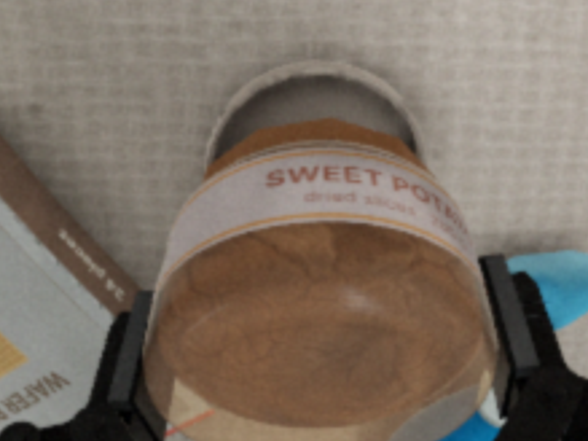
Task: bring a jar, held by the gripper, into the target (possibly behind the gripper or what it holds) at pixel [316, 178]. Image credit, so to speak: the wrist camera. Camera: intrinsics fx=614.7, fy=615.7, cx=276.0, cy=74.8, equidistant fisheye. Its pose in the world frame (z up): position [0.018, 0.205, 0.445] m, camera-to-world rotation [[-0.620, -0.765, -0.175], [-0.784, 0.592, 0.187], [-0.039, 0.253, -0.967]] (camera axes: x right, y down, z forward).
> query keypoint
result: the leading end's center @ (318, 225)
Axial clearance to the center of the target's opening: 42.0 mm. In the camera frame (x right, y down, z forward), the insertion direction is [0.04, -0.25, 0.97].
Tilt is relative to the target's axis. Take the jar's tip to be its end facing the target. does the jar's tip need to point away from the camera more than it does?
yes
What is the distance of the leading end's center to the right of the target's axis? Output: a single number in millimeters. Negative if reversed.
-0.3
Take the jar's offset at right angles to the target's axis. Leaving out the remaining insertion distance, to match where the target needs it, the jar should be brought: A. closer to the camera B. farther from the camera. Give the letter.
B
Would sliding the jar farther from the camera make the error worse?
No
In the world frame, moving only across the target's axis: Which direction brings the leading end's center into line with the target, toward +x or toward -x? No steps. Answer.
-x
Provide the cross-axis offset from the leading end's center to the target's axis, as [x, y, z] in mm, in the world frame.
[-2.9, 1.6, 0.0]
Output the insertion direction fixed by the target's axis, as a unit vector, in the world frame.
[0.00, 0.00, -1.00]
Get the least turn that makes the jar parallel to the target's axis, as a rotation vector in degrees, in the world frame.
[8, 10, 0]
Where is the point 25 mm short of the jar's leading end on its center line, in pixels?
(319, 286)
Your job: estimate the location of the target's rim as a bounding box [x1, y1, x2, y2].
[211, 75, 421, 267]
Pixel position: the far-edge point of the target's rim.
(321, 267)
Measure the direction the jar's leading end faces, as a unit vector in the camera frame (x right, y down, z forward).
[0.04, -0.47, 0.88]
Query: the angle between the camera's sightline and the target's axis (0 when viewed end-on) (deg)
24.2
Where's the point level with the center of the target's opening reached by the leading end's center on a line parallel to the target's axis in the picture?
(315, 169)
